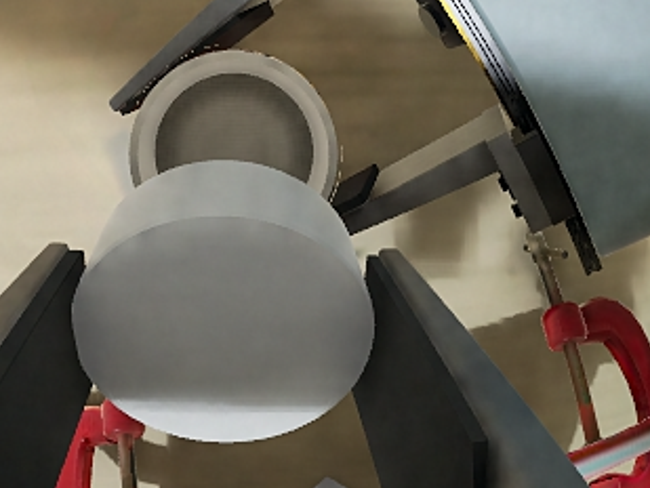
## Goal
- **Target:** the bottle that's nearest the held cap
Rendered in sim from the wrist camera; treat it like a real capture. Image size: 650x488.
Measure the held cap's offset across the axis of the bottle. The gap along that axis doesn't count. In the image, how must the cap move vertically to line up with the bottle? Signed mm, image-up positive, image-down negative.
+24.6 mm
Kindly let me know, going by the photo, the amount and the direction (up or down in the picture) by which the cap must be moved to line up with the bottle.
Up, 24.6 mm
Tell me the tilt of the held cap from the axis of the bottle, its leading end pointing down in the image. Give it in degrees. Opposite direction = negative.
-20
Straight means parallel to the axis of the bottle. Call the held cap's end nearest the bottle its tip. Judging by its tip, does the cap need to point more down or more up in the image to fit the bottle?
down
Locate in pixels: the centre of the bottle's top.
(233, 155)
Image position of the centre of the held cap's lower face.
(224, 283)
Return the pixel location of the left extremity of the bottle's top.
(127, 155)
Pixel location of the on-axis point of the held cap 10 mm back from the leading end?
(223, 314)
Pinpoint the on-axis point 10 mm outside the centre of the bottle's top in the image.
(233, 157)
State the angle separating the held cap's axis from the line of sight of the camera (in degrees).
36
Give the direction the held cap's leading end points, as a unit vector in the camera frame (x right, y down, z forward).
[0.05, -0.46, 0.88]
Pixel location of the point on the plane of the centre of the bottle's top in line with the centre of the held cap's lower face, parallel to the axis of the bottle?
(225, 265)
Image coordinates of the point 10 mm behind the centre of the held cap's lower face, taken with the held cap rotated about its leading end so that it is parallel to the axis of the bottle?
(223, 297)
